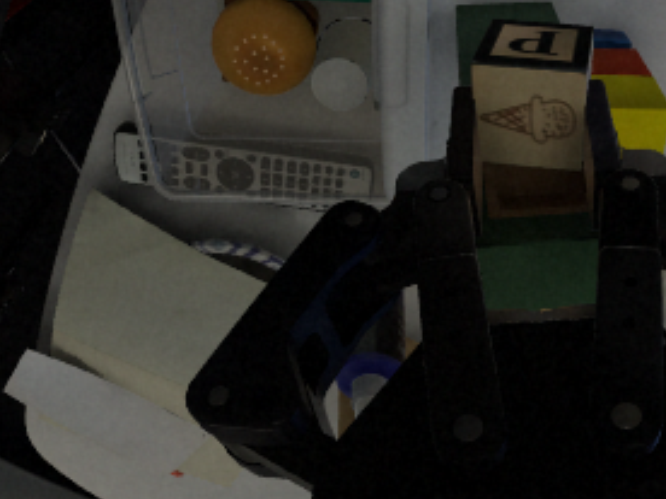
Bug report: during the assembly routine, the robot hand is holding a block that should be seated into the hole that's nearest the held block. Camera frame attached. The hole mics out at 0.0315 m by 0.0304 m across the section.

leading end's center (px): [534, 139]
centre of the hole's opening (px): [547, 175]
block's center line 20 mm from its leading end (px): [536, 78]
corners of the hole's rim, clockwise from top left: [491, 151], [588, 145], [609, 203], [499, 210]
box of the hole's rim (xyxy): [491, 145, 609, 210]
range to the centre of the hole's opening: 20.0 cm
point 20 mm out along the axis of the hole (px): [549, 118]
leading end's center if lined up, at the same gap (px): [548, 139]
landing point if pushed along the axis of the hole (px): [533, 175]
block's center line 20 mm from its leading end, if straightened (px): [535, 78]
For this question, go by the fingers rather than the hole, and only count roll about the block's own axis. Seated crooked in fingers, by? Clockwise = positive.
+10°
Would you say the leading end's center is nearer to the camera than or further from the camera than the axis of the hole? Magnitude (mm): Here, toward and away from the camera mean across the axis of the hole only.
nearer, 0.2 mm
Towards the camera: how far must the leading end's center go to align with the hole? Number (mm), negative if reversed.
-0.2
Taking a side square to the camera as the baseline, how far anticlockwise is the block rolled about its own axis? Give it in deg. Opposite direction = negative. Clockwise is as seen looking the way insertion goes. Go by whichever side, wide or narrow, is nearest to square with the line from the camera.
-8
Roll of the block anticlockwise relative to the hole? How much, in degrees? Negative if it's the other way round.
-16
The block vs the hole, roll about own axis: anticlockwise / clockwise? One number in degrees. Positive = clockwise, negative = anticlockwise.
+16
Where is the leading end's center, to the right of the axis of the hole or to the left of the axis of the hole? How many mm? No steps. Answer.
left, 4.0 mm
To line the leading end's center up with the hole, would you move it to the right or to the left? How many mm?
right, 4.0 mm
